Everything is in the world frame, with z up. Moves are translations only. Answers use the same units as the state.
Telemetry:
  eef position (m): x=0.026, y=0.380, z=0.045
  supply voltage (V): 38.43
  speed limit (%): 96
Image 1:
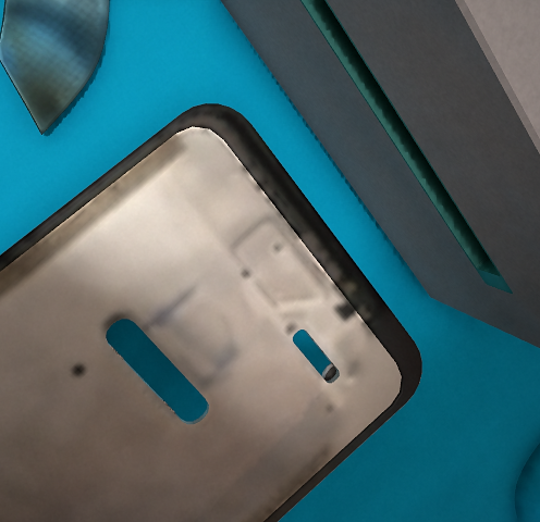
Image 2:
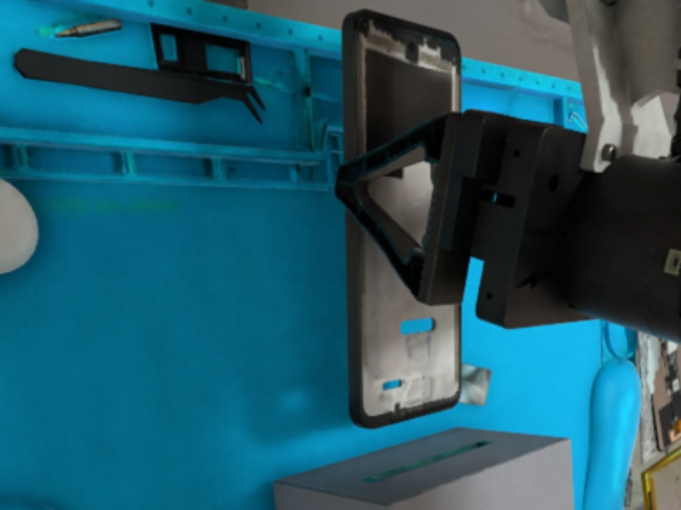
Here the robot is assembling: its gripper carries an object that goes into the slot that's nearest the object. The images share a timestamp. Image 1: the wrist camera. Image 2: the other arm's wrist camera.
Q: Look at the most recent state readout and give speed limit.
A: 96%
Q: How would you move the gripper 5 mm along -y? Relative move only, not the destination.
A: x=0.000, y=-0.005, z=0.000
